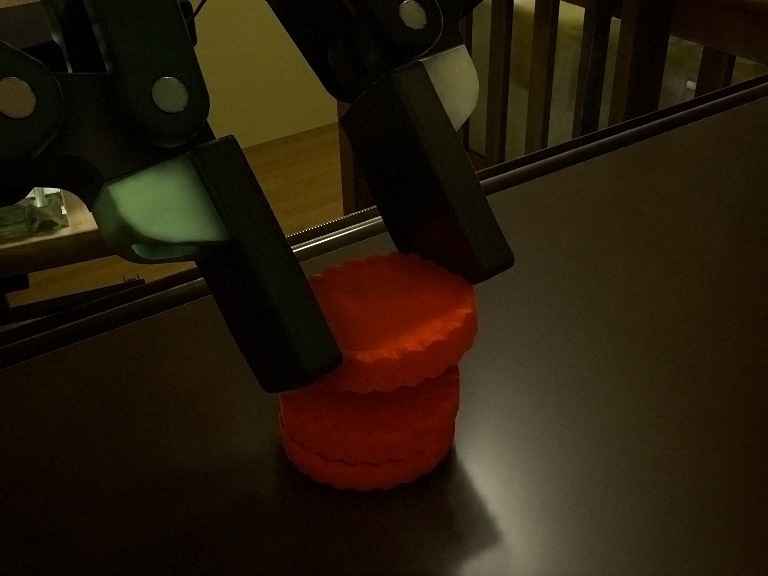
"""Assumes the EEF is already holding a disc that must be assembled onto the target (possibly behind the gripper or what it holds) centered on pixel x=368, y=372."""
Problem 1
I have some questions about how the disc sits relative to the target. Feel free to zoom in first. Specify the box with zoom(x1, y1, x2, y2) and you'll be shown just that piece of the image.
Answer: zoom(160, 180, 510, 530)
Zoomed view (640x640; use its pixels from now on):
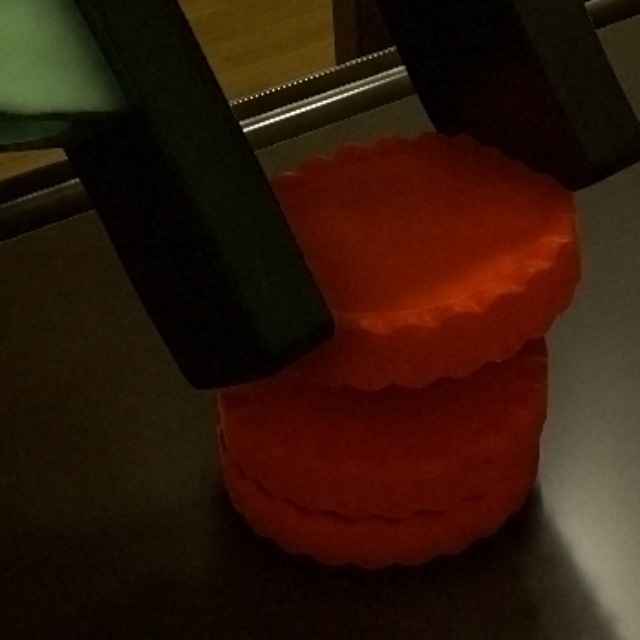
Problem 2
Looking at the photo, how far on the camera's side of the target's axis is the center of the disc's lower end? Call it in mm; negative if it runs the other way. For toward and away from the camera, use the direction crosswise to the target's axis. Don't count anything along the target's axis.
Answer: 1.8
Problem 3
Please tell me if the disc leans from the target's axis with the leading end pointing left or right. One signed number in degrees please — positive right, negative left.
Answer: 6.1
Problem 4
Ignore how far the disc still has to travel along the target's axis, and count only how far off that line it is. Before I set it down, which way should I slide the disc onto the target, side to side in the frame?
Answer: Left
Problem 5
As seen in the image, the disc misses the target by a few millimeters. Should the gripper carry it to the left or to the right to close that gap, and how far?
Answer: To the left, 2.7 mm
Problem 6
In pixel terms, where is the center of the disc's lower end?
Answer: (407, 281)
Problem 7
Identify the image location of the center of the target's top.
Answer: (381, 351)
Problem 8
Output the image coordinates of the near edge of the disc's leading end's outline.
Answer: (413, 390)
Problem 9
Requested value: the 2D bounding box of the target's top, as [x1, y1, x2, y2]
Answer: [215, 257, 548, 466]
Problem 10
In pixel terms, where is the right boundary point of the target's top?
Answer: (549, 343)
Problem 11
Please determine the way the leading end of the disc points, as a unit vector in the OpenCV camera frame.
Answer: [0.14, 0.84, 0.52]
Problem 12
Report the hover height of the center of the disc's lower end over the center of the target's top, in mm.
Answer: 9.5 mm
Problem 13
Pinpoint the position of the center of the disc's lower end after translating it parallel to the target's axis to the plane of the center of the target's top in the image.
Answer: (410, 362)
